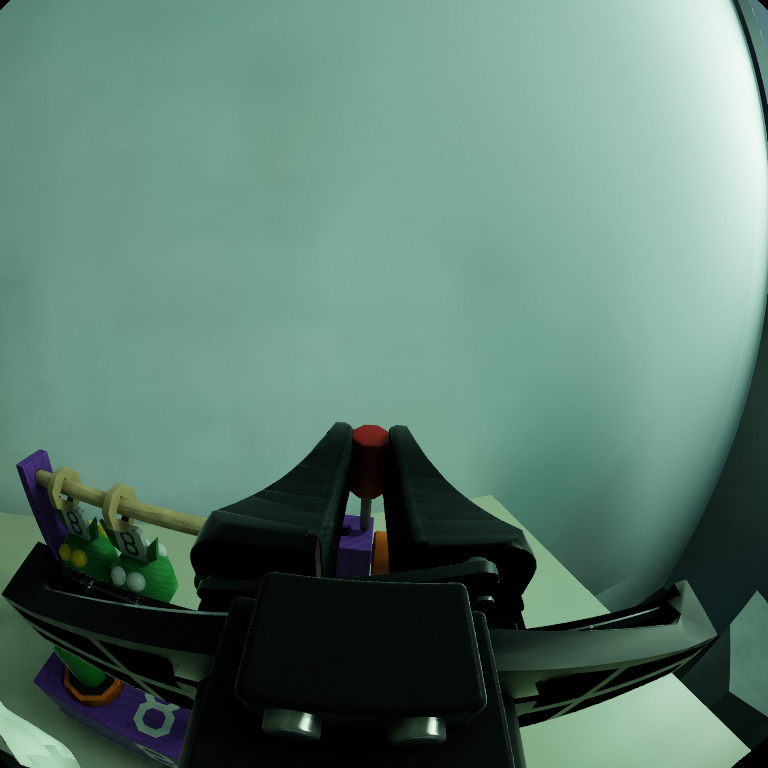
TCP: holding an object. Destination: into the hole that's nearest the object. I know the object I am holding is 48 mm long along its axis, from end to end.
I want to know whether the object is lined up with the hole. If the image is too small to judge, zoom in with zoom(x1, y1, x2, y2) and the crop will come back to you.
zoom(310, 450, 410, 550)
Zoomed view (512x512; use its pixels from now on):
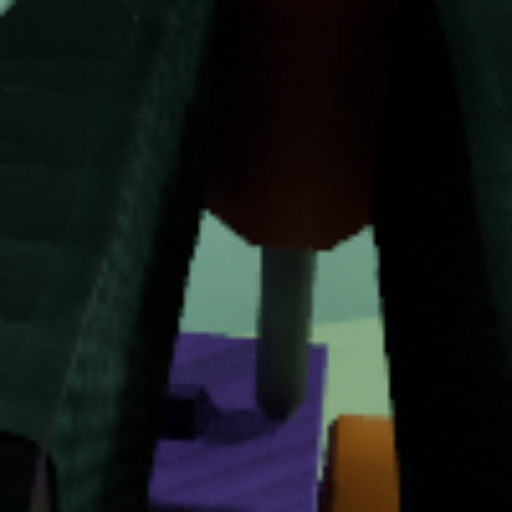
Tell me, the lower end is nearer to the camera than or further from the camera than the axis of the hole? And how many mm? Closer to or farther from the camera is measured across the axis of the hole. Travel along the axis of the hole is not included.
0 mm
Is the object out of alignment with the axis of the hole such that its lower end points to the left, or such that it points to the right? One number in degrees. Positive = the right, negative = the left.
1
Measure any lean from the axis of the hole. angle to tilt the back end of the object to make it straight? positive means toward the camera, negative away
-9°
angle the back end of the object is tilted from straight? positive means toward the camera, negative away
+9°
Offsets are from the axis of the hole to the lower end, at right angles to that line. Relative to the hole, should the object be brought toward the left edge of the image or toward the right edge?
It should be brought toward the left edge.
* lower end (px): [278, 414]
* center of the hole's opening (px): [170, 410]
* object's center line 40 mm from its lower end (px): [304, 18]
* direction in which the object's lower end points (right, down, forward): [-0.08, 0.89, 0.44]
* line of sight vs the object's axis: 41 degrees
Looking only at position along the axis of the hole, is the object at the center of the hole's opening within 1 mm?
yes
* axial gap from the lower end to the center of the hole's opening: 1 mm
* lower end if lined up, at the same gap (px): [171, 404]
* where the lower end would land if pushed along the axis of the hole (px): [277, 420]
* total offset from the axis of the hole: 8 mm
